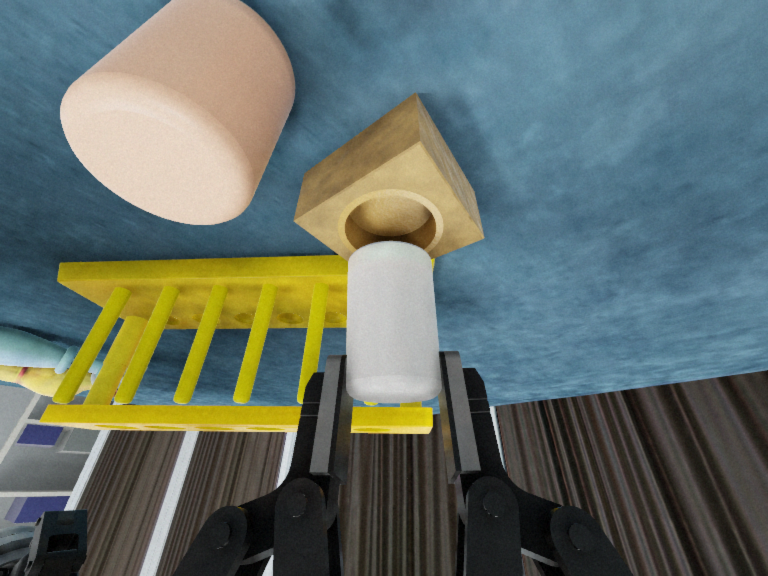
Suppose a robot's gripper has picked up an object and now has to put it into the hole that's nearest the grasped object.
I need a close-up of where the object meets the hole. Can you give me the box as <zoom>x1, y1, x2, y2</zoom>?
<zoom>200, 150, 510, 460</zoom>
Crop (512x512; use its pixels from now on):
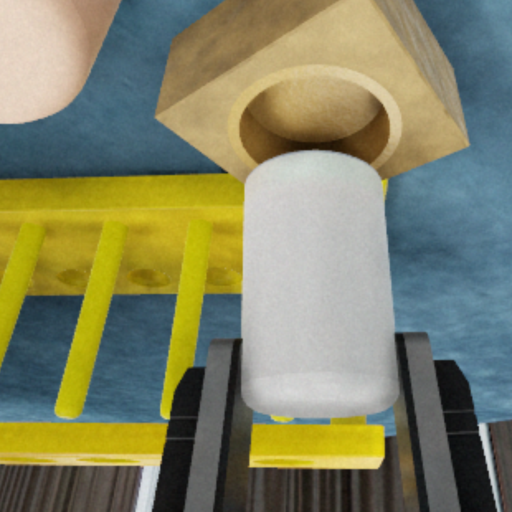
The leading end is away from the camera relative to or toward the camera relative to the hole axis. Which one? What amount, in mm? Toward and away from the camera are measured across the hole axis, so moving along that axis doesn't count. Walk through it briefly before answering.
Leading end at (313, 189), hole at (314, 135)
Gap along the axis ≈ 5.5 mm
Pushed straight in, it lands at (313, 173)
Its miss has a component of 38.5 px away from the camera
Scale that way ≈ 2.56 px/mm
Offset = 38.5 / 2.56 = 15.0 mm
=> Away, 15.0 mm
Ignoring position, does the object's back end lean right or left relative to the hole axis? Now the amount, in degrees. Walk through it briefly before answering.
Leading end at (313, 189)
50 mm back along its center line: (316, 385)
If it were straight, that would be at (313, 381)
The difference has a component of 3.3 px right
At about 4.67 px/mm, that's 3.3 / 4.67 = 0.7 mm
Its back end leans asin(0.7 / 50) = 1° that way, so its leading end points left
=> Right, 1 deg
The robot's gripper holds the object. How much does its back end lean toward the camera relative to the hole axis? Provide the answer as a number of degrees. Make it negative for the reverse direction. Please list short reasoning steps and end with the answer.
Leading end at (313, 189)
50 mm back along its center line: (316, 385)
If it were straight, that would be at (313, 381)
The difference has a component of 5.6 px away from the camera
At about 1.29 px/mm, that's 5.6 / 1.29 = 4.3 mm
Its back end leans asin(4.3 / 50) = 5° that way, so its leading end points toward the camera
=> -5
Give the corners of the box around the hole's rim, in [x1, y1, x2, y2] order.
[238, 75, 390, 181]
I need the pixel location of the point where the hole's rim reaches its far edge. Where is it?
(314, 181)
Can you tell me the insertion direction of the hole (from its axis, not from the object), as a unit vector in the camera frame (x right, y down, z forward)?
[0.01, -0.84, 0.54]
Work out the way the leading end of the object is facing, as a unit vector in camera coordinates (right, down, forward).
[-0.01, -0.89, 0.46]
